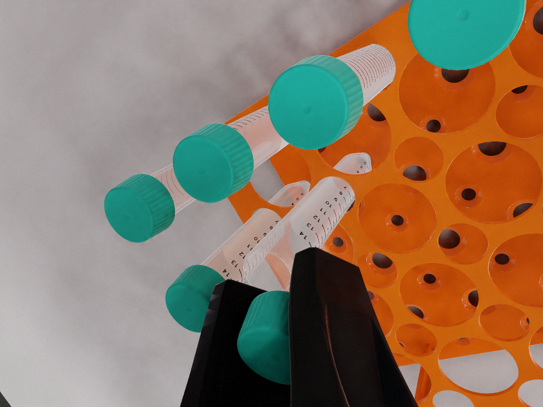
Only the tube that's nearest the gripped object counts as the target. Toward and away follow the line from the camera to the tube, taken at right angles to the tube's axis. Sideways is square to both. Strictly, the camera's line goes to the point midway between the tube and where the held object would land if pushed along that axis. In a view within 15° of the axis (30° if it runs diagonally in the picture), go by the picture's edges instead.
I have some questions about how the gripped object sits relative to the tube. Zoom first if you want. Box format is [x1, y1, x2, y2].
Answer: [220, 147, 480, 407]
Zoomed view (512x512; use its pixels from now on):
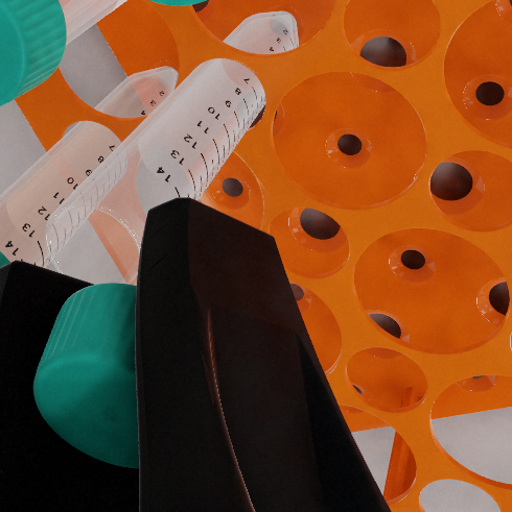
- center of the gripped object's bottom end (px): (137, 344)
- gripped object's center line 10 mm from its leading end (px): (112, 407)
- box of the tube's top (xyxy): [44, 201, 146, 298]
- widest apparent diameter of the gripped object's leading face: 170 px
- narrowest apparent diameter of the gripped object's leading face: 108 px
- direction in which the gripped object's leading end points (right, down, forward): [0.32, -0.53, 0.78]
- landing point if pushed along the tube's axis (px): (178, 279)

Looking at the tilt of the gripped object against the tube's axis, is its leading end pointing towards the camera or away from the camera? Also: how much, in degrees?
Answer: 5° towards

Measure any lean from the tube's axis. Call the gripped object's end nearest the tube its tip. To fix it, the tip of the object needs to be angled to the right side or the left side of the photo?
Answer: It needs to be angled to the right side.

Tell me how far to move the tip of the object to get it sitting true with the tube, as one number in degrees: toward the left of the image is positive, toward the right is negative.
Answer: -9°
